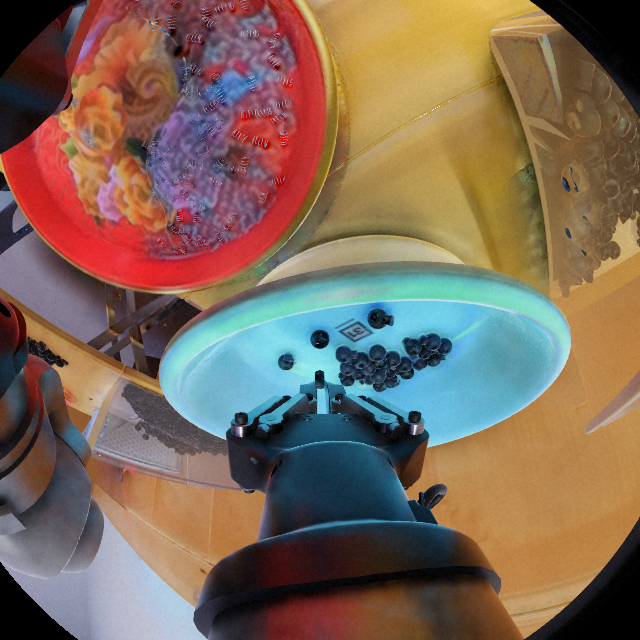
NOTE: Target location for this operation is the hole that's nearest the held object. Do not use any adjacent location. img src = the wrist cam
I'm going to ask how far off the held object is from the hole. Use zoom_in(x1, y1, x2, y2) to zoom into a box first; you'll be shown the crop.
zoom_in(260, 320, 360, 420)
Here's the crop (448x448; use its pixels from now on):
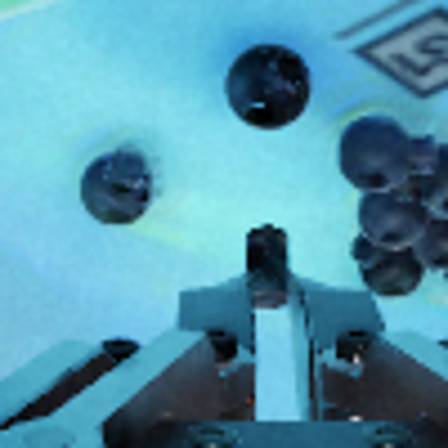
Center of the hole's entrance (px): x=268, y=115
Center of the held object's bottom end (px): x=267, y=225
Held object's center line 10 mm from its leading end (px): x=267, y=273
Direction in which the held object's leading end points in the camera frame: [-0.02, -0.80, 0.60]
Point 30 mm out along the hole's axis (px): x=268, y=248
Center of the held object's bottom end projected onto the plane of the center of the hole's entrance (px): x=267, y=110
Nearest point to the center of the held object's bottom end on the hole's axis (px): x=268, y=229
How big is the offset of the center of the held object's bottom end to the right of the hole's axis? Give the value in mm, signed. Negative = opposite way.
0
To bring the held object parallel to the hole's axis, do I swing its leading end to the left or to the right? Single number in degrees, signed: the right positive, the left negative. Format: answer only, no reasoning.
+1
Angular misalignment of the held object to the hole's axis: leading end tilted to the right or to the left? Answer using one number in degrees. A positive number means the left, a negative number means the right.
+1
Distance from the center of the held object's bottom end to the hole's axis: 2 mm
